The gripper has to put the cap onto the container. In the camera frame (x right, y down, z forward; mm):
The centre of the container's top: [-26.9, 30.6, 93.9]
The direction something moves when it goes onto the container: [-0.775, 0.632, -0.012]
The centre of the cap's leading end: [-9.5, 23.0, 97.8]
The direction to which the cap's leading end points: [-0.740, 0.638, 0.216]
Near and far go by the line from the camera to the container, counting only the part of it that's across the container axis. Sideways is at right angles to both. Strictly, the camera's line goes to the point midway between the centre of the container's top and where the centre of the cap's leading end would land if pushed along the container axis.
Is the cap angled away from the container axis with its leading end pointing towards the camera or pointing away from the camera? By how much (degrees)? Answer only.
13° away
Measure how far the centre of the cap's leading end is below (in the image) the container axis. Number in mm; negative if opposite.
4.8
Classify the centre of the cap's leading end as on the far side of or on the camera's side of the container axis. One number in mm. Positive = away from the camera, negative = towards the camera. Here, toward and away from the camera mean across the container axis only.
4.1
